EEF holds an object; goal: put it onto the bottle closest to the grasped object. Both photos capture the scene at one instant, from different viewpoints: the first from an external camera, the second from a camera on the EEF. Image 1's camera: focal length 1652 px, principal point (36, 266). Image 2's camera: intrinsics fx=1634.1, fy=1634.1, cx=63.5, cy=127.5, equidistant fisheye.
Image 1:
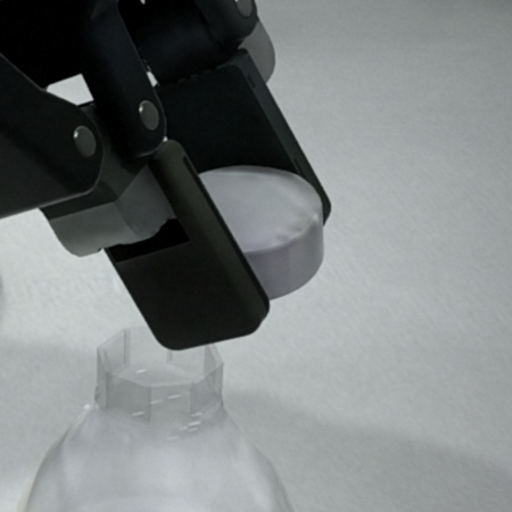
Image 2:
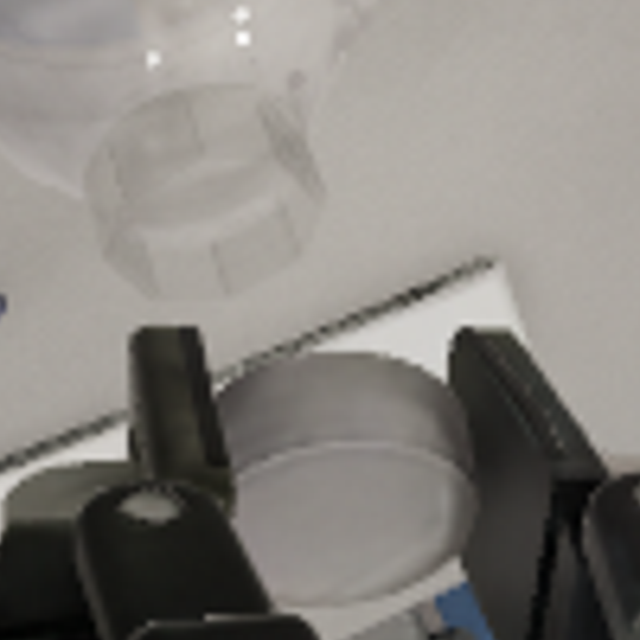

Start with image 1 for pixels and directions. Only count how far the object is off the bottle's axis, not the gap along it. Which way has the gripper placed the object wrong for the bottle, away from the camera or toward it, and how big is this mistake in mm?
Away from the camera, 3 mm.
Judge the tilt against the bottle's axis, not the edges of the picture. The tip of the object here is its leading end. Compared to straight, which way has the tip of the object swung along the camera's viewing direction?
Away from the camera
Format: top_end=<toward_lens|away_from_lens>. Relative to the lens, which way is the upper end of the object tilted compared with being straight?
top_end=toward_lens
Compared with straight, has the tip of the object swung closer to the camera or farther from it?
farther
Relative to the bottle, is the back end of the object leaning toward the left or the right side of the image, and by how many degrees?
Toward the left side, 6 degrees
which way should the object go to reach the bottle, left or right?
left
